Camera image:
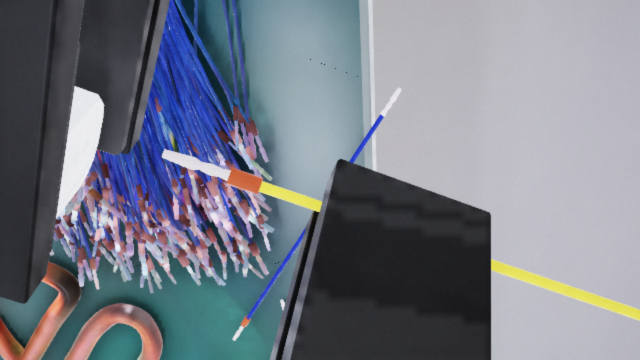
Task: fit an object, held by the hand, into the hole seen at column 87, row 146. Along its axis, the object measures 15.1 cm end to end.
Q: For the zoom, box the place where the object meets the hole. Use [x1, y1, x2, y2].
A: [60, 10, 350, 300]
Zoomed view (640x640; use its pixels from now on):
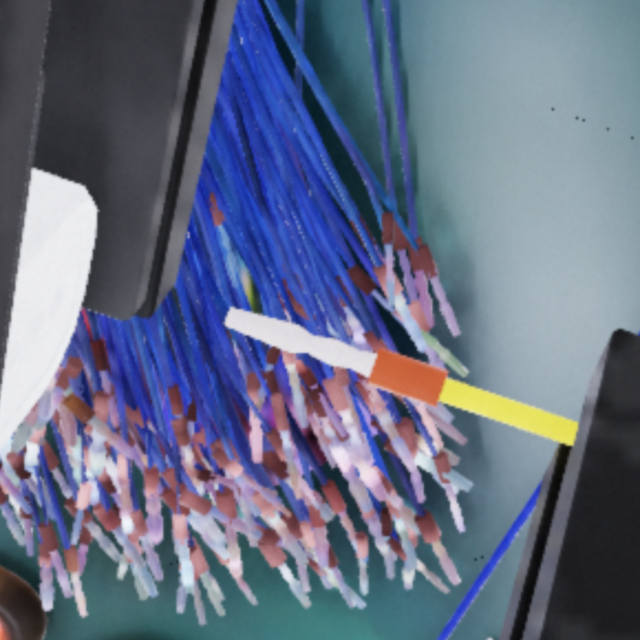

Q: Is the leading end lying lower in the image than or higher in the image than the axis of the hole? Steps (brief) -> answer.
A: Leading end at [228, 316], hole at [61, 300]
Gap along the axis ≈ 12.6 mm
Pushed straight in, it lands at [72, 262]
Its miss has a component of 40.5 px toward the top of the picture
Scale that way ≈ 12.86 px/mm
Offset = 40.5 / 12.86 = 3.1 mm
Answer: higher

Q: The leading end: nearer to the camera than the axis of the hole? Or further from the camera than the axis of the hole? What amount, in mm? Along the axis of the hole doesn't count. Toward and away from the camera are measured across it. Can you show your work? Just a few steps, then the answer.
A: Leading end at [228, 316], hole at [61, 300]
Gap along the axis ≈ 12.6 mm
Pushed straight in, it lands at [72, 262]
Its miss has a component of 2.4 px nearer to the camera
Scale that way ≈ 3.18 px/mm
Offset = 2.4 / 3.18 = 0.8 mm
Answer: nearer, 0.8 mm

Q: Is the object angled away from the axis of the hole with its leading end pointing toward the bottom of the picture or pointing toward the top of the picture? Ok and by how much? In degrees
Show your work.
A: Leading end at [228, 316]
20 mm back along its center line: [469, 398]
If it were straight, that would be at [469, 400]
The difference has a component of 2.3 px toward the top of the picture
At about 12.57 px/mm, that's 2.3 / 12.57 = 0.2 mm
Its rear end leans asin(0.2 / 20) = 1° that way, so its leading end points toward the bottom of the picture
Answer: down, 1 degree

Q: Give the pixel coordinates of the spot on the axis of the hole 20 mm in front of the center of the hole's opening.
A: [305, 385]

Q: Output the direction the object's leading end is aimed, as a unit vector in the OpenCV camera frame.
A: [-0.94, -0.32, -0.10]
